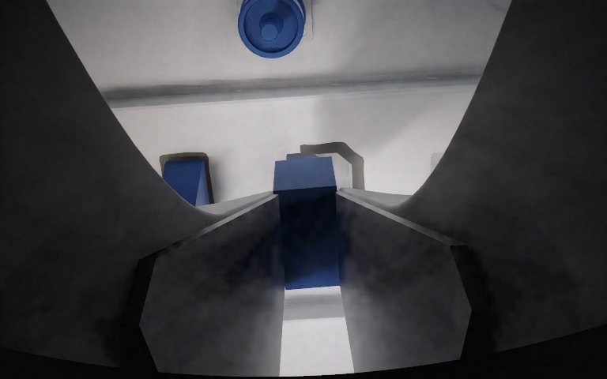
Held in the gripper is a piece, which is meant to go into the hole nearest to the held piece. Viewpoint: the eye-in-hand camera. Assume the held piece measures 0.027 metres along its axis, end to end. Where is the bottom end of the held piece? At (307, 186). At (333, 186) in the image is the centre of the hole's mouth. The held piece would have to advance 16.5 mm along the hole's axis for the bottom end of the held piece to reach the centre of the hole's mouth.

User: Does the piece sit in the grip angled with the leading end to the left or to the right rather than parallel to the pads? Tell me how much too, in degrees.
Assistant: 0°

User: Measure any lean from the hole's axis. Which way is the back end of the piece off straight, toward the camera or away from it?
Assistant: Toward the camera, by 2°.

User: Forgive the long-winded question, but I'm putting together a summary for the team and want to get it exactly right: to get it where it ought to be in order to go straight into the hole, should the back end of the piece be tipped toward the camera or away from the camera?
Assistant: Away

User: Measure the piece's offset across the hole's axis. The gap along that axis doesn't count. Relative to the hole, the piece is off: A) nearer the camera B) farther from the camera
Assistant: A

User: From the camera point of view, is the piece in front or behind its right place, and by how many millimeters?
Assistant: In front, 8 mm

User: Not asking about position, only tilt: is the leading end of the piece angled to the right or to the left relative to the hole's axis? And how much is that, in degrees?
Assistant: 1° left
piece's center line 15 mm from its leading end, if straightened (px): (308, 216)
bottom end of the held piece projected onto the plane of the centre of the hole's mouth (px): (306, 160)
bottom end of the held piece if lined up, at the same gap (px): (336, 215)
